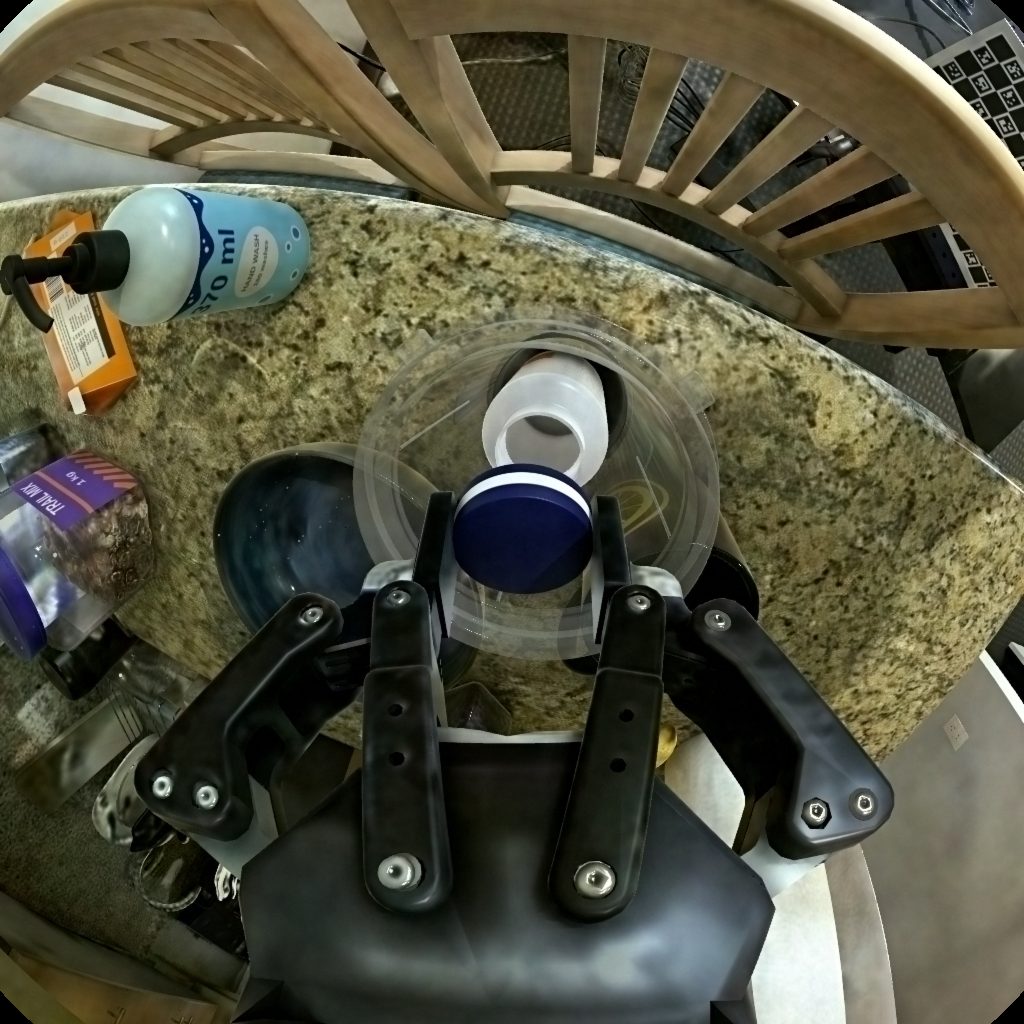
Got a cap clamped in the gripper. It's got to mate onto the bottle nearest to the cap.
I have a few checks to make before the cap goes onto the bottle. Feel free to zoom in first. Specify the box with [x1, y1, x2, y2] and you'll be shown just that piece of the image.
[350, 370, 640, 660]
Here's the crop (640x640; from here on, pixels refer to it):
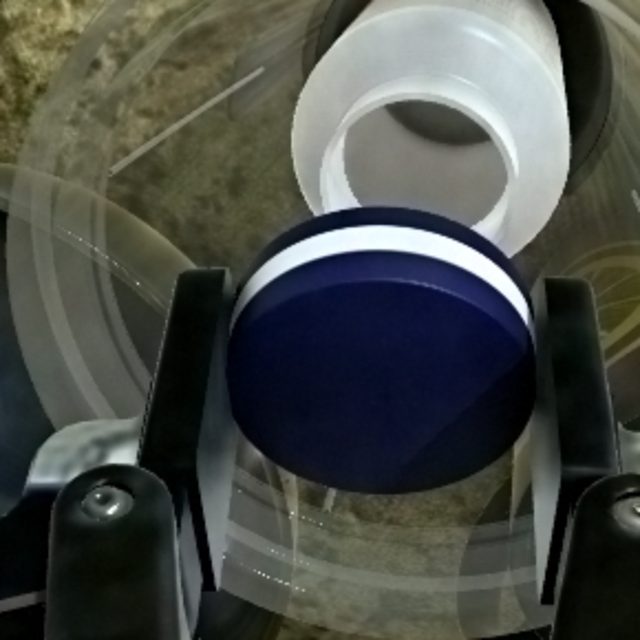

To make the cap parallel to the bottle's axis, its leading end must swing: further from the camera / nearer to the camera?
further

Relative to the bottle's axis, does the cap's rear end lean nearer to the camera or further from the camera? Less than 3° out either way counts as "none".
further

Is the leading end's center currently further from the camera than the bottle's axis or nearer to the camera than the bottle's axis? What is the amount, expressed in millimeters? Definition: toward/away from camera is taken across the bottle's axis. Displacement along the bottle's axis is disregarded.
7 mm further

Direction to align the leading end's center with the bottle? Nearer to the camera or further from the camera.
nearer

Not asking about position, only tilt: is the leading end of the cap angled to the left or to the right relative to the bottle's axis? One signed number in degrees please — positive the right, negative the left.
-10

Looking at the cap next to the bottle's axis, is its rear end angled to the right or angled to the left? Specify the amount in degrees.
10° right

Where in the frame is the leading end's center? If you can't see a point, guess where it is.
[382, 326]

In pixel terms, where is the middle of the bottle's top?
[417, 188]

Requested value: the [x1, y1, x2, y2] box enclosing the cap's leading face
[232, 204, 534, 426]

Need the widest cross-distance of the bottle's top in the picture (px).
198

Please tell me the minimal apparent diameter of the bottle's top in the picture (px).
183

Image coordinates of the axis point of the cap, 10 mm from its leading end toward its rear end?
[380, 379]

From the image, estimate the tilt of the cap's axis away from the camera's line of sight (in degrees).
43

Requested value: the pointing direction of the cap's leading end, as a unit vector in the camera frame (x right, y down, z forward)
[0.05, -0.67, 0.74]

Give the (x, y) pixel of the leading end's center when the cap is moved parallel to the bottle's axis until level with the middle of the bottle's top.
[411, 231]

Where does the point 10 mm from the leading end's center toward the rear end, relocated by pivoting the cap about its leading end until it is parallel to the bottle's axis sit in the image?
[372, 361]

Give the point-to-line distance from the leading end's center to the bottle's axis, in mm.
7
